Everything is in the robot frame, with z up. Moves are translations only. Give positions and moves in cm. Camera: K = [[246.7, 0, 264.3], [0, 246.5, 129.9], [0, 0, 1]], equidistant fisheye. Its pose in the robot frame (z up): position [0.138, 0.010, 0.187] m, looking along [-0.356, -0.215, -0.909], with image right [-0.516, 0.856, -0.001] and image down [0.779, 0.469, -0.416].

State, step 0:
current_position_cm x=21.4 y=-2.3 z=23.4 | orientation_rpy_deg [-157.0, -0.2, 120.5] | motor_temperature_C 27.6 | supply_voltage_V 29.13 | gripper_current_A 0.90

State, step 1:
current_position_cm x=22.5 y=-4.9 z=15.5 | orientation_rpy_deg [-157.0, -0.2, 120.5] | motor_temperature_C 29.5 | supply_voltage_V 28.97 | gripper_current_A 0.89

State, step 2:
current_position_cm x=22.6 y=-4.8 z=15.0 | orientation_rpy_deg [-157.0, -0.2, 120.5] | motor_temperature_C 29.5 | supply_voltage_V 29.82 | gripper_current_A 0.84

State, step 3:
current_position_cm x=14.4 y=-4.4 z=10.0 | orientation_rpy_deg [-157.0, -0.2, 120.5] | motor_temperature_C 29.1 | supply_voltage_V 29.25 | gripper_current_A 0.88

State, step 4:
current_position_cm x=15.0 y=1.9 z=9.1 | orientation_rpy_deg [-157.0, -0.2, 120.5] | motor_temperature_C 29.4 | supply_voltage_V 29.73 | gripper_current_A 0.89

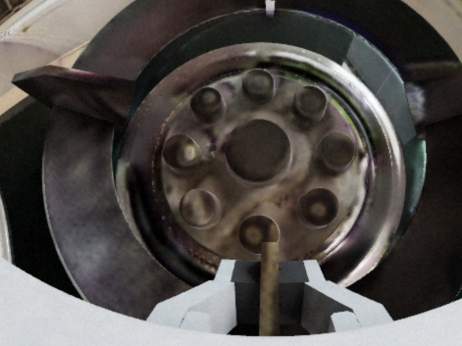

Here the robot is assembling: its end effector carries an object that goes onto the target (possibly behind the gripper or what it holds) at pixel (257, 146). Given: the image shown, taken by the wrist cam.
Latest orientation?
[-157.0, -0.2, 120.5]
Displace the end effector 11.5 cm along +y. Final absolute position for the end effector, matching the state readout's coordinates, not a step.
x=15.0 y=13.4 z=9.1
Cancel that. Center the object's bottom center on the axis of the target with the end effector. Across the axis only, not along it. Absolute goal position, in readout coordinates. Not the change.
x=15.6 y=1.4 z=9.1
